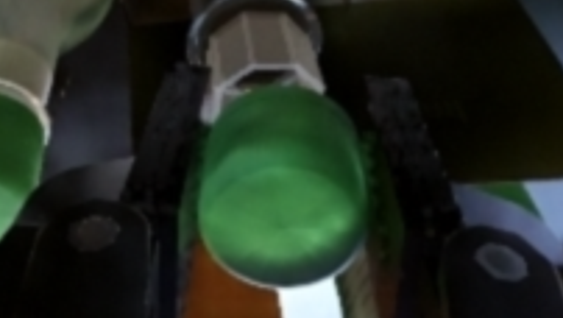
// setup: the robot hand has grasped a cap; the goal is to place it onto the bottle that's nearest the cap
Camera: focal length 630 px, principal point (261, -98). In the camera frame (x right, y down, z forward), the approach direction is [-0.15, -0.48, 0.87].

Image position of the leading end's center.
(283, 149)

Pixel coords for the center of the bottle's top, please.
(267, 105)

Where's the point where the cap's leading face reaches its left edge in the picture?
(209, 159)

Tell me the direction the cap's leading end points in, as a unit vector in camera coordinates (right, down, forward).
[0.03, -0.30, 0.95]

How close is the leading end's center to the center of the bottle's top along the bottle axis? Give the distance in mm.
5.5 mm

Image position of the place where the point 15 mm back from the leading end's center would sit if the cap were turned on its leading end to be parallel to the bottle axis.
(301, 231)

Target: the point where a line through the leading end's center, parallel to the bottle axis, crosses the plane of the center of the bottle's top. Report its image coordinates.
(277, 123)

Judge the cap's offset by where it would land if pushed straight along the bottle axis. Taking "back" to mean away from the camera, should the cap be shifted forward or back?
forward

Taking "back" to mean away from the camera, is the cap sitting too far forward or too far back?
too far back

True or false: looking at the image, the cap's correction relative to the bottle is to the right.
False

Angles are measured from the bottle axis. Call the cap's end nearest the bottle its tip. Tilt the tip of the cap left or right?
Left

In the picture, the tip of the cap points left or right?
right

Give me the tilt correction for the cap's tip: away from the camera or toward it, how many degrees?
Toward the camera, 13°

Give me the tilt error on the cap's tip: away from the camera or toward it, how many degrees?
Away from the camera, 13°

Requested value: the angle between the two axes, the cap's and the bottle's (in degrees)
15 degrees
